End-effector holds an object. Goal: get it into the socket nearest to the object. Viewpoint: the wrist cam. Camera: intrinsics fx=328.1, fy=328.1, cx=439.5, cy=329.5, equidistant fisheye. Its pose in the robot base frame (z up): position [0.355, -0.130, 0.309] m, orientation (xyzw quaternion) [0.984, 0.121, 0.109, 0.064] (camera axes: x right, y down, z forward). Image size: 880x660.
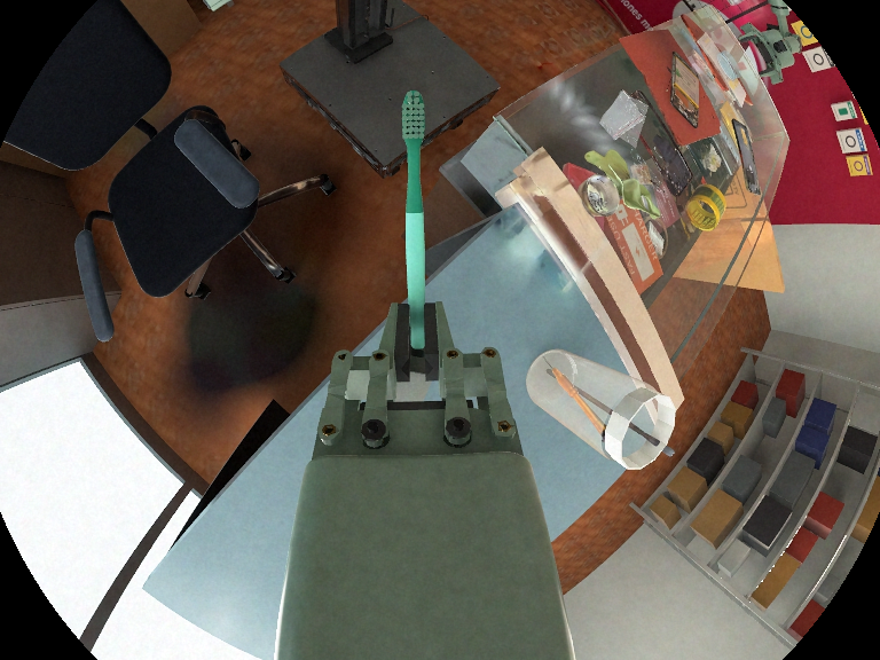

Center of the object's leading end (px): [418, 348]
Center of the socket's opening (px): [415, 352]
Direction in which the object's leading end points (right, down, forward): [-0.01, 0.81, 0.59]
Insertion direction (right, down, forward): [-0.32, 0.79, 0.53]
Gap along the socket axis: 1.0 mm
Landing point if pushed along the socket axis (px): [417, 349]

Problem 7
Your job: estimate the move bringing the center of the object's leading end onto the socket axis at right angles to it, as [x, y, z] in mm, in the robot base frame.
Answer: [-1.7, -1.9, 3.7]

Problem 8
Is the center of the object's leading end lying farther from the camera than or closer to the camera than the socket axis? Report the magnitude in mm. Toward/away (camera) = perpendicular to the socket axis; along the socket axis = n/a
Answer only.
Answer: 4.5 mm farther

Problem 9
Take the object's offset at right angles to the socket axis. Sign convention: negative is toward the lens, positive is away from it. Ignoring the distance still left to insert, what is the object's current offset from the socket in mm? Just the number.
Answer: 4.5

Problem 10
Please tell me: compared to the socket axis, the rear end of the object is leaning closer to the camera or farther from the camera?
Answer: Closer

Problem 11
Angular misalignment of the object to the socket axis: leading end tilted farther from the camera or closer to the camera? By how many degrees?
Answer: 5.3° farther

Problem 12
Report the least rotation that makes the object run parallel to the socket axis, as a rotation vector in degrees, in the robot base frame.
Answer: [-1, 8, -16]

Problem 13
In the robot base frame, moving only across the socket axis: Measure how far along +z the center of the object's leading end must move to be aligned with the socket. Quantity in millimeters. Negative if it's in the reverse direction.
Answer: 3.7

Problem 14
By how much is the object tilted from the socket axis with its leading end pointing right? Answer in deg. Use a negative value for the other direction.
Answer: 17.0

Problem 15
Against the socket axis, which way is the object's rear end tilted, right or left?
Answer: Left
